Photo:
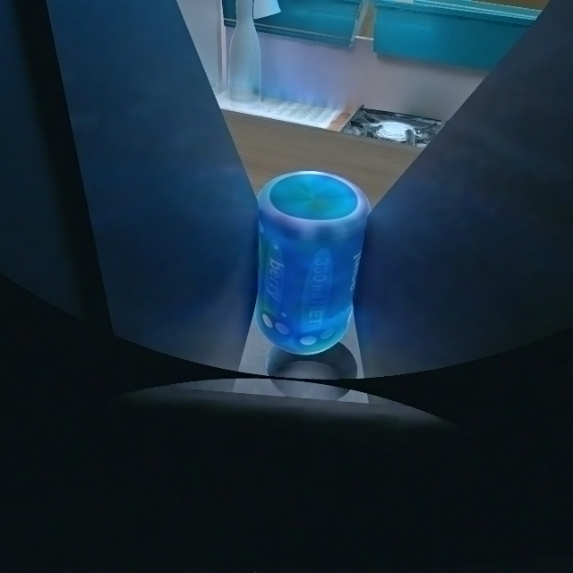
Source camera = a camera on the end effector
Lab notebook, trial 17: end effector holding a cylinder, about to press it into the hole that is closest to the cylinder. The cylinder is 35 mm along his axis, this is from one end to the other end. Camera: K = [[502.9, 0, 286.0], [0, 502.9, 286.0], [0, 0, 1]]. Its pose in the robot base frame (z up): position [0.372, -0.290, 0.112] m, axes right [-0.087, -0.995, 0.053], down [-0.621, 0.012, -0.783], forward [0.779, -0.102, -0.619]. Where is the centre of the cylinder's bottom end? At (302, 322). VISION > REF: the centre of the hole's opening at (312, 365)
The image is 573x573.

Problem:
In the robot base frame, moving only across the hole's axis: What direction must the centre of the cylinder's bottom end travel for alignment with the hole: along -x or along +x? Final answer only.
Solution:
-x

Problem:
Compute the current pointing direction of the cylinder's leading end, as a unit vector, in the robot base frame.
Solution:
[0.09, -0.01, -1.00]

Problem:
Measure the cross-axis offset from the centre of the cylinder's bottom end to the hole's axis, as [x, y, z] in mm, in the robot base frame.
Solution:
[-0.8, -3.5, 0.0]

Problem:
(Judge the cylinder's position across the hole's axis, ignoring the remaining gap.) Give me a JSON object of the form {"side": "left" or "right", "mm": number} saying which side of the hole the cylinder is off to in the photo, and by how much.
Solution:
{"side": "left", "mm": 3.6}

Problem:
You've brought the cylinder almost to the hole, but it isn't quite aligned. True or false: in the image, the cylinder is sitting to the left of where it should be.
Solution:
True

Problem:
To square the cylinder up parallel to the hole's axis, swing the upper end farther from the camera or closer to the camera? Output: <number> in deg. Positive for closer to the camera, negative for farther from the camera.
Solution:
-5.4

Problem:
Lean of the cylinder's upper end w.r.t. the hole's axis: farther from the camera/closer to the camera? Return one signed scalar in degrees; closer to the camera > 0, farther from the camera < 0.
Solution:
5.4

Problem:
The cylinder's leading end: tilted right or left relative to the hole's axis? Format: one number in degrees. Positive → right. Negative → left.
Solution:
-0.4

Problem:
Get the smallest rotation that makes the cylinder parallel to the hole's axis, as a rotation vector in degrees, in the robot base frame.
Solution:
[1, 5, 0]

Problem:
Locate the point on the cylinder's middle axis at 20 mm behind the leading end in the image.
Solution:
(309, 257)

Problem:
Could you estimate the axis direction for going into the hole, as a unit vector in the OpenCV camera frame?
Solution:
[-0.05, 0.78, 0.62]

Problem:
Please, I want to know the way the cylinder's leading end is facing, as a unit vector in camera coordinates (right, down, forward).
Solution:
[-0.05, 0.72, 0.69]

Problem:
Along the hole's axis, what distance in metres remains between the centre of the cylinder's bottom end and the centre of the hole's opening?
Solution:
0.0141 m

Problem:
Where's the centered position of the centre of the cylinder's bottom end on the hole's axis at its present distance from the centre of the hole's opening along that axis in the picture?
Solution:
(317, 324)

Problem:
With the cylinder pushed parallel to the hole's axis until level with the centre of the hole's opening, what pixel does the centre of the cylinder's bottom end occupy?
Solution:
(298, 363)

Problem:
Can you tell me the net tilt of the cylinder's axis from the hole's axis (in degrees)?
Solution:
5.4
